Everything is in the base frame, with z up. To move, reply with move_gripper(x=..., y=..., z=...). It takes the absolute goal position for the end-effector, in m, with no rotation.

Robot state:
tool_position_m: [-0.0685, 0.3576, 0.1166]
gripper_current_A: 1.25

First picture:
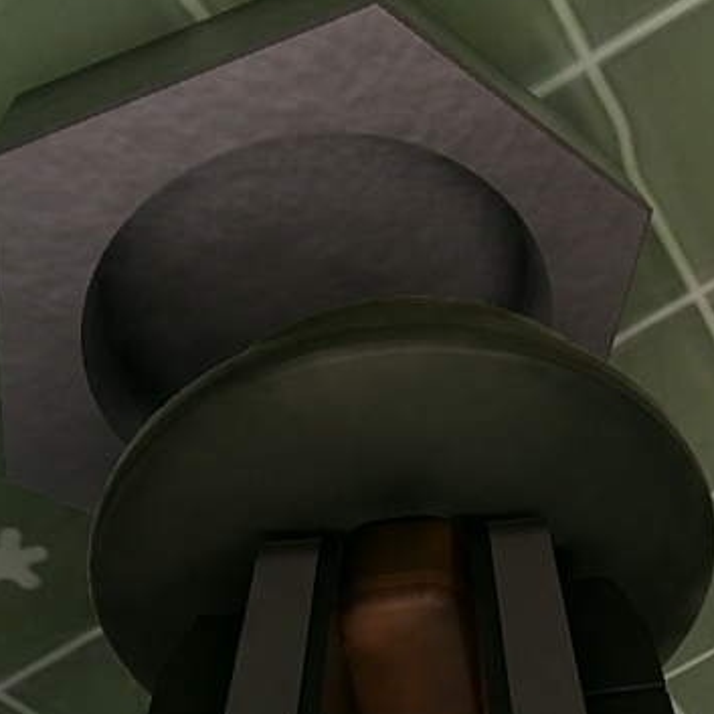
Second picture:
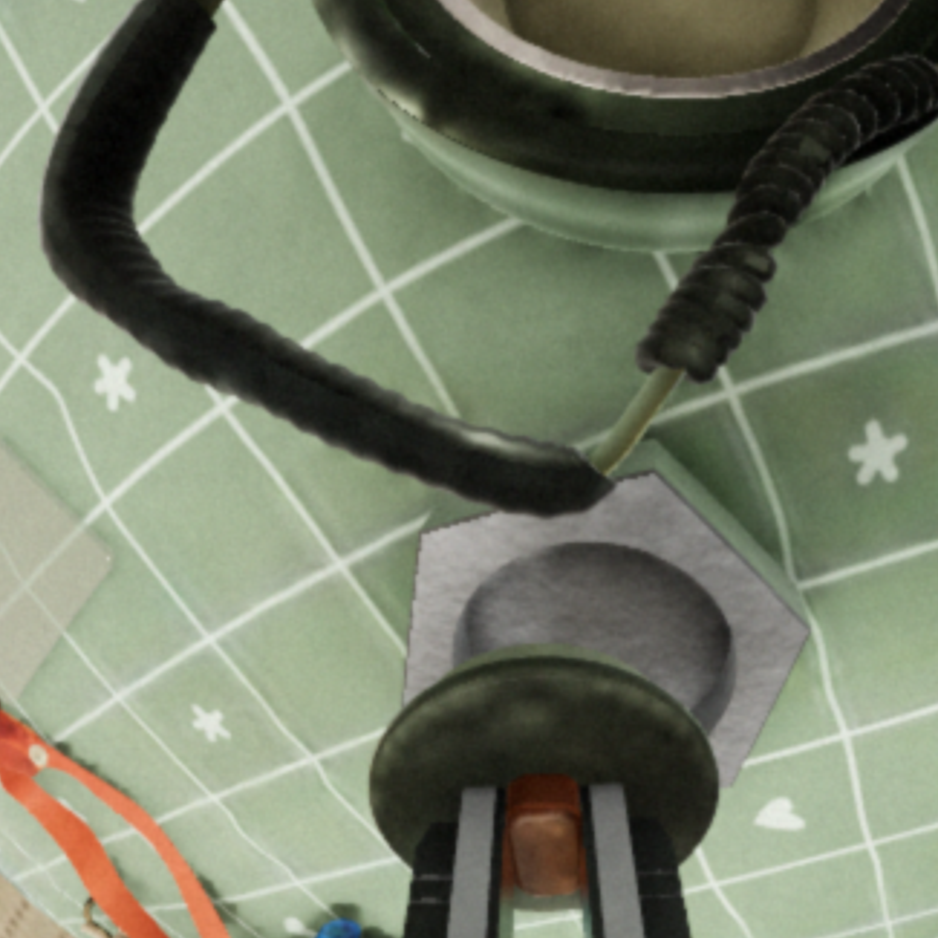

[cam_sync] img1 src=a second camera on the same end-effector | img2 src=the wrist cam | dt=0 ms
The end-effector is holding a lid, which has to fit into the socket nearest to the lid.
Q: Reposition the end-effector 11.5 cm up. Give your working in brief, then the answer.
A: Now at [-0.0685, 0.3576, 0.1166]
Move by [0.0000, 0.0000, 0.1150]
x: -0.0685 + 0.0000 = -0.0685
y: 0.3576 + 0.0000 = 0.3576
z: 0.1166 + 0.1150 = 0.2316
Final answer: move_gripper(x=-0.0685, y=0.3576, z=0.2316)
